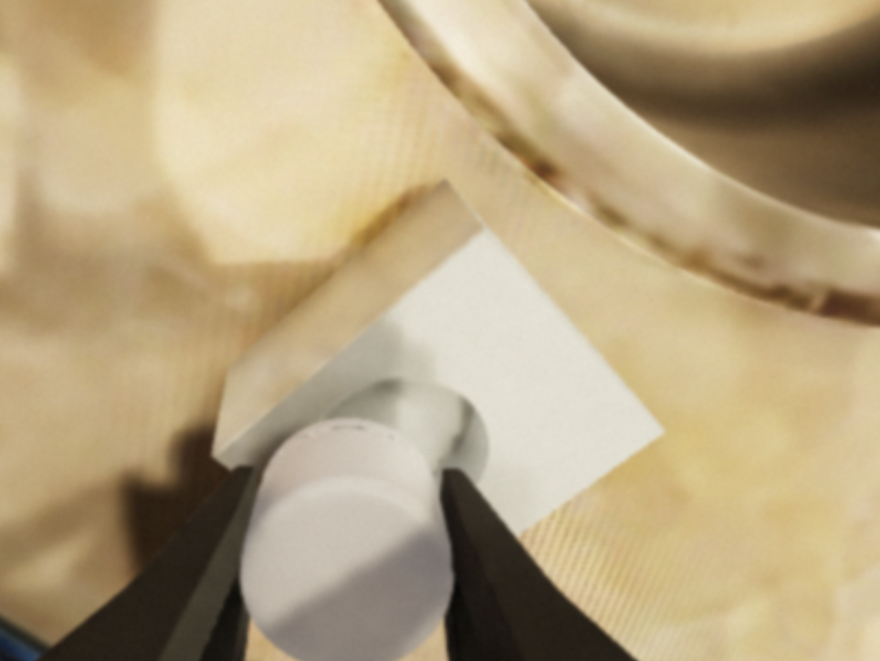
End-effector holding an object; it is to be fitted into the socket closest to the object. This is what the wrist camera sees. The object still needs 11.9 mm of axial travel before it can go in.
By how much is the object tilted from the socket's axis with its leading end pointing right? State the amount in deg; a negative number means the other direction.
+2
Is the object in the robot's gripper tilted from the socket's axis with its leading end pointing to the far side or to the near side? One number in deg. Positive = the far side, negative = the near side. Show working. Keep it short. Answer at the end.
If it were straight, the object would be seen about 42° from end-on
It's seen about 30° from end-on
Its rear end leans 42 - 30 = 12° to the near side, so its leading end points to the far side
Answer: +12
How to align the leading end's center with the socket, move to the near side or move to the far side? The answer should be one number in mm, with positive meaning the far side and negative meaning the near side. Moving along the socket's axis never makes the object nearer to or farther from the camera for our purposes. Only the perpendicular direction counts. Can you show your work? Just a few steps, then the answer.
Leading end at (347, 500), socket at (398, 456)
Gap along the axis ≈ 11.9 mm
Pushed straight in, it lands at (344, 456)
Its miss has a component of 8.8 px to the near side
Scale that way ≈ 4.26 px/mm
Offset = 8.8 / 4.26 = 2.1 mm
Answer: +2.1
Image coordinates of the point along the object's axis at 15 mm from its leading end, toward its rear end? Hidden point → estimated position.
(347, 553)
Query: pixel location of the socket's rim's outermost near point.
(388, 378)
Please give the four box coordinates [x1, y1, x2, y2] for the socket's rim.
[306, 377, 488, 528]
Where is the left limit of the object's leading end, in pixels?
(261, 511)
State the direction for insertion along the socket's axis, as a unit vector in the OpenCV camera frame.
[-0.07, -0.37, 0.93]
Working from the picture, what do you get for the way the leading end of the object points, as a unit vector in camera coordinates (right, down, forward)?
[0.01, -0.17, 0.99]
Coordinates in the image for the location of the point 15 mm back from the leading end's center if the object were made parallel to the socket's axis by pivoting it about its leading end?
(354, 570)
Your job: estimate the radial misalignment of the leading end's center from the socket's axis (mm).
10.4
